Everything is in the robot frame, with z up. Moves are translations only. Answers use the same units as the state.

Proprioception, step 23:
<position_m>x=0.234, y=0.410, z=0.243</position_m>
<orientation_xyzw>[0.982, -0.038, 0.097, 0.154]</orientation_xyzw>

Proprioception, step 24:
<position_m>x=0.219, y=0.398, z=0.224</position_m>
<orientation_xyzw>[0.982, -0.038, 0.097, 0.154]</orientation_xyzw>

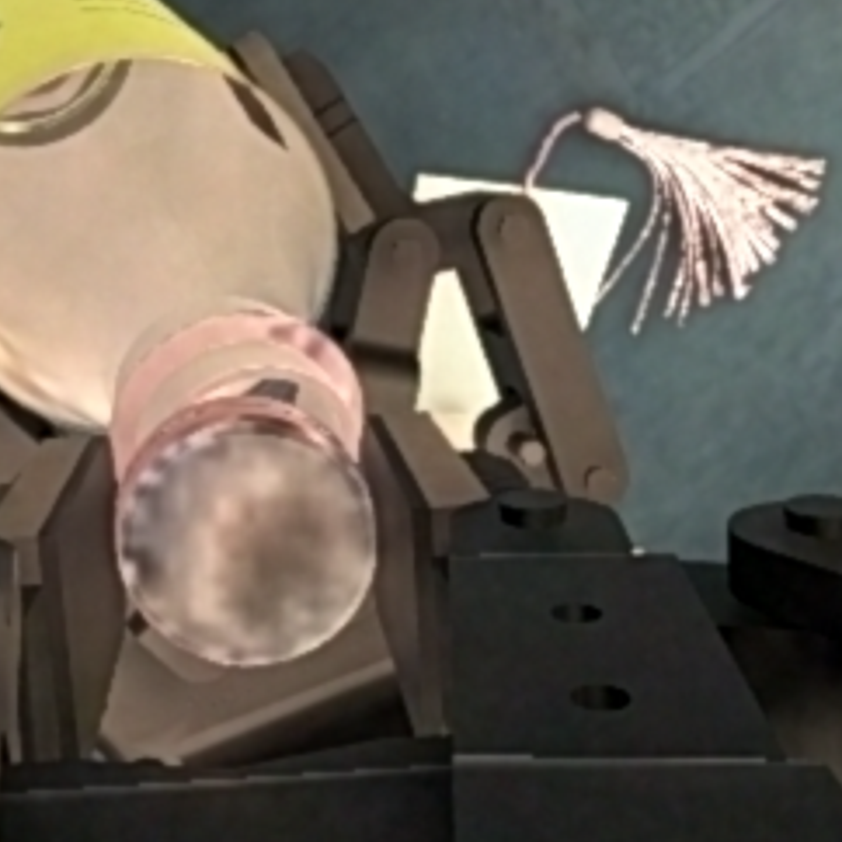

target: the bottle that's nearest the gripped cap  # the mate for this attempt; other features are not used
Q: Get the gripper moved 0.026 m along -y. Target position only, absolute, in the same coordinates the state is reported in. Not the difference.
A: x=0.219, y=0.372, z=0.224
